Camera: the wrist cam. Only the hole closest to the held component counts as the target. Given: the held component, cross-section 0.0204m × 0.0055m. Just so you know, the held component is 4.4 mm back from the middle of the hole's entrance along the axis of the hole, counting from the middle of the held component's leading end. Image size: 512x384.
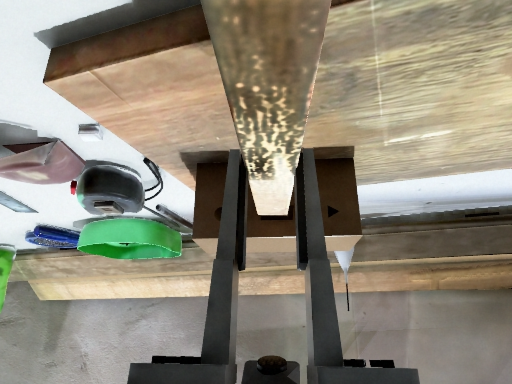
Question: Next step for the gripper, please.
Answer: Swing the held component's rear end 7 degrees away from the camera, pivoting on its leading end. Shift the held component 2.3 mm right. Then push it straight in.

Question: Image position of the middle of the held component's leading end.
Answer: (272, 211)

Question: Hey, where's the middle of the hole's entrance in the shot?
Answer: (276, 212)

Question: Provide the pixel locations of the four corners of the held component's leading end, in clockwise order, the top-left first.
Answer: (257, 207), (287, 207), (287, 215), (257, 215)

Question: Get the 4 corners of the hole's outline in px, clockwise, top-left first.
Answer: (257, 206), (294, 205), (294, 219), (257, 220)

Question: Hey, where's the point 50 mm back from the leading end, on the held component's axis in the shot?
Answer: (272, 194)

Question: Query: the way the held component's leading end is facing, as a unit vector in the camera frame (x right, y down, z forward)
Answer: [0.05, 0.24, 0.97]

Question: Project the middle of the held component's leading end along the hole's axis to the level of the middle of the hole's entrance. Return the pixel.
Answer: (272, 213)

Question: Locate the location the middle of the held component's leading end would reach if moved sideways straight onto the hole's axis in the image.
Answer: (275, 210)
